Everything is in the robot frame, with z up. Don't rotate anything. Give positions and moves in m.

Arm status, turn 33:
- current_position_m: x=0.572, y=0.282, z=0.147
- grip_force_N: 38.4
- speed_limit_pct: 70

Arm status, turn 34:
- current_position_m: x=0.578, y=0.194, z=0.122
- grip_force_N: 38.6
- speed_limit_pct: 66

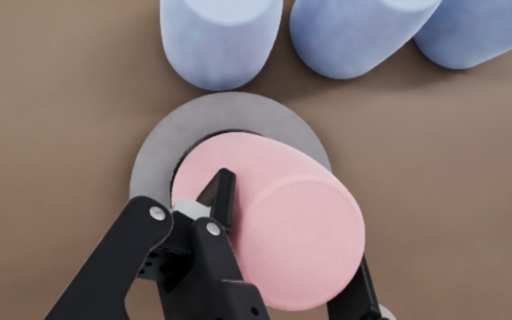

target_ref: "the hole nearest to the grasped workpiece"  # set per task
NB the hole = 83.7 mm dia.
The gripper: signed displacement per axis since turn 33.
x=0.006, y=-0.088, z=-0.025
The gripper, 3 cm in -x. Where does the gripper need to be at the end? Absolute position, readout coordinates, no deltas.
x=0.548, y=0.194, z=0.122
